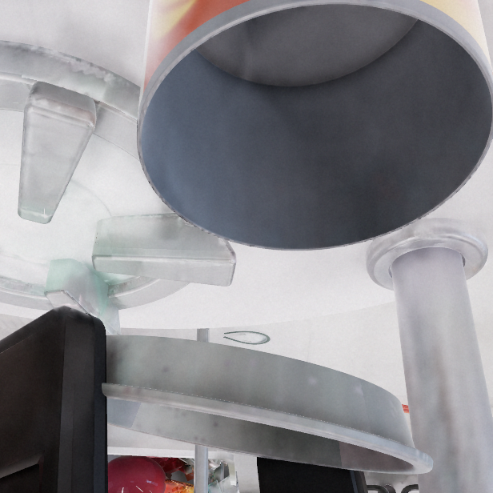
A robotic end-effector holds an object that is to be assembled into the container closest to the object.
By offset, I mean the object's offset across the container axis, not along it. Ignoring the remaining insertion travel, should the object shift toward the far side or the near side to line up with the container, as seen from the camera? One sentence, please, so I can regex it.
It should shift toward the near side.

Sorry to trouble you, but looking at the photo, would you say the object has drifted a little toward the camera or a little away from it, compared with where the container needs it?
away

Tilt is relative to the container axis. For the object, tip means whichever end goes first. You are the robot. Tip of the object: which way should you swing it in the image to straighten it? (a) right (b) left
b

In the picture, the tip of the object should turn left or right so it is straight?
left

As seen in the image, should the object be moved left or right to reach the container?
Right

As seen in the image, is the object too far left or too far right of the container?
Too far left

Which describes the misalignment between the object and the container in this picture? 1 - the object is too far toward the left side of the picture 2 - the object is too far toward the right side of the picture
1

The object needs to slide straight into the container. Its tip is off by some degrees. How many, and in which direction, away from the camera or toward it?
11 degrees, toward the camera.

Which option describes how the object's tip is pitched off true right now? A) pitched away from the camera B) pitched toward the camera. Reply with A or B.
B
